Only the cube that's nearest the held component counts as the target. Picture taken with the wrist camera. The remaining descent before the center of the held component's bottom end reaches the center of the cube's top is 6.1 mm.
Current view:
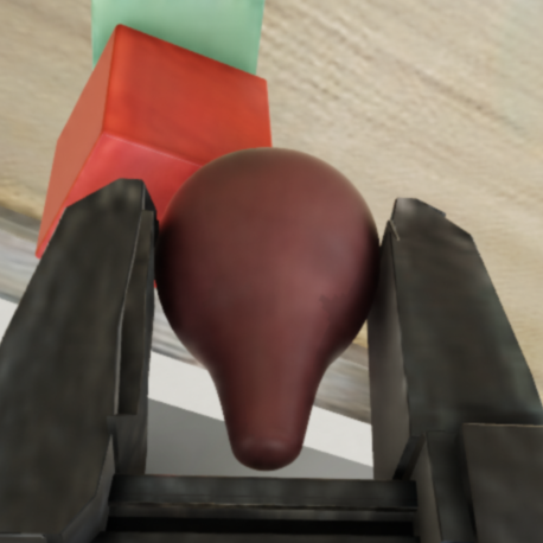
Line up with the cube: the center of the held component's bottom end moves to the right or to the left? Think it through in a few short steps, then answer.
Leading end at (268, 215), cube at (155, 223)
Gap along the axis ≈ 6.1 mm
Pushed straight on, it lands at (266, 188)
Its miss has a component of 111.6 px to the right
Scale that way ≈ 6.39 px/mm
Offset = 111.6 / 6.39 = 17.5 mm
So: left

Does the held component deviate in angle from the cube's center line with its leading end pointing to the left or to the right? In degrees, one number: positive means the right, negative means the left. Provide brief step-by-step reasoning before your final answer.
Leading end at (268, 215)
30 mm back along its center line: (267, 383)
If it were straight, that would be at (280, 380)
The difference has a component of 12.9 px to the left
At about 7.87 px/mm, that's 12.9 / 7.87 = 1.6 mm
Its back end leans asin(1.6 / 30) = 3° that way, so its leading end points to the right
So: +3

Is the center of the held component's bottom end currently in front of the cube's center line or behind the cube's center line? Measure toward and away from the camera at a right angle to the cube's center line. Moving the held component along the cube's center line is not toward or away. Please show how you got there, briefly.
Leading end at (268, 215), cube at (155, 223)
Gap along the axis ≈ 6.1 mm
Pushed straight on, it lands at (266, 188)
Its miss has a component of 34.3 px toward the viewer
Scale that way ≈ 4.59 px/mm
Offset = 34.3 / 4.59 = 7.5 mm
So: in front

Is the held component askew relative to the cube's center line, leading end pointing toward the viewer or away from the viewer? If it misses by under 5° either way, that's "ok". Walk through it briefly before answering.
If it were straight, the held component would be seen about 44° from end-on
It's seen about 45° from end-on
Its back end leans 45 - 44 = 1° away from the viewer, so its leading end points toward the viewer
So: ok

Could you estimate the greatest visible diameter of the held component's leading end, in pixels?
194

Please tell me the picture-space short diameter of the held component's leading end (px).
136

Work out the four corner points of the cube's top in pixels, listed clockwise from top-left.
(94, 128), (280, 187), (205, 303), (32, 259)

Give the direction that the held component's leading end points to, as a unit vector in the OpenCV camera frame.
[-0.05, -0.65, 0.76]
